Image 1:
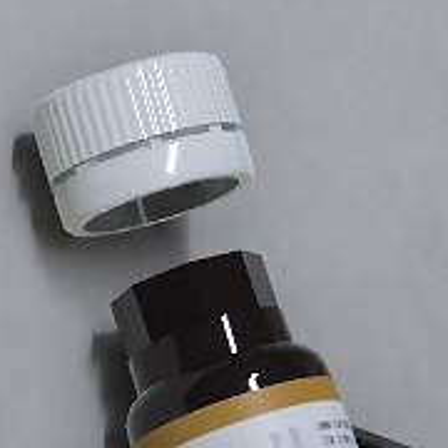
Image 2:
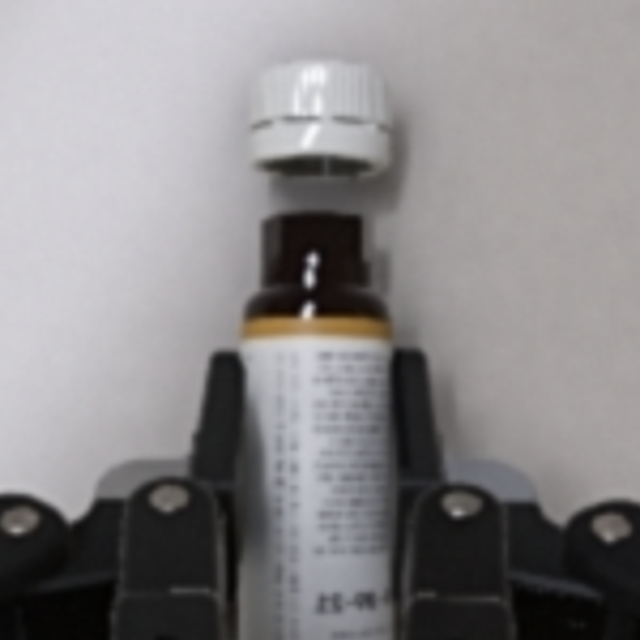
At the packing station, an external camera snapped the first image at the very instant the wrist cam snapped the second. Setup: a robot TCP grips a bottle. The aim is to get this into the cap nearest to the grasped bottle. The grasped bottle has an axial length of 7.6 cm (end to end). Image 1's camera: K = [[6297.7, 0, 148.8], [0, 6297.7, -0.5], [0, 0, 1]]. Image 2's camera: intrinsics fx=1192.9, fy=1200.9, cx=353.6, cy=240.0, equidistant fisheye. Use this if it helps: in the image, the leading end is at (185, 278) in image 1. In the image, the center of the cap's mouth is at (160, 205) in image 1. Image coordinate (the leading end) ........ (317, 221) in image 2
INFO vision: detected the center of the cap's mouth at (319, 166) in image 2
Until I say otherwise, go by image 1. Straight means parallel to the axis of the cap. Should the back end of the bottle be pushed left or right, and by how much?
Left, 2°
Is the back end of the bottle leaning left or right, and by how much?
Right, 2°
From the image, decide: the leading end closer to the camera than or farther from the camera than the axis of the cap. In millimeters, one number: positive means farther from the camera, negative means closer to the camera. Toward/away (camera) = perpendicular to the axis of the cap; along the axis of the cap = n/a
-0.3
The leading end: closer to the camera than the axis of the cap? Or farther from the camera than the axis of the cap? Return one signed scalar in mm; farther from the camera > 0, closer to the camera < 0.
-0.3
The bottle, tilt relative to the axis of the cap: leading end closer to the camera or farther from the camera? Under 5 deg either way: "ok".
ok
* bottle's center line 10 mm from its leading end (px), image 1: (213, 361)
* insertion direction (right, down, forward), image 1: [-0.29, -0.93, 0.20]
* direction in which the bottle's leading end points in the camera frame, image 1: [-0.32, -0.92, 0.23]
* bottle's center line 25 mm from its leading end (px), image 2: (316, 379)
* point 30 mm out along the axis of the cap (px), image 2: (316, 354)
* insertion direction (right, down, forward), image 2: [0.01, -0.99, 0.13]
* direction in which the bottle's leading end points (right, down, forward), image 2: [0.00, -0.99, 0.17]
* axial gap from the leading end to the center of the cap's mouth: 8.9 mm
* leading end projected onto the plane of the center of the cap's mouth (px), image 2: (318, 166)
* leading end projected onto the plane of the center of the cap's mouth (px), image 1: (162, 204)
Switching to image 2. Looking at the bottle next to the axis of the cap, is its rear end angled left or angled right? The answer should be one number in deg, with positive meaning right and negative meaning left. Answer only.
0
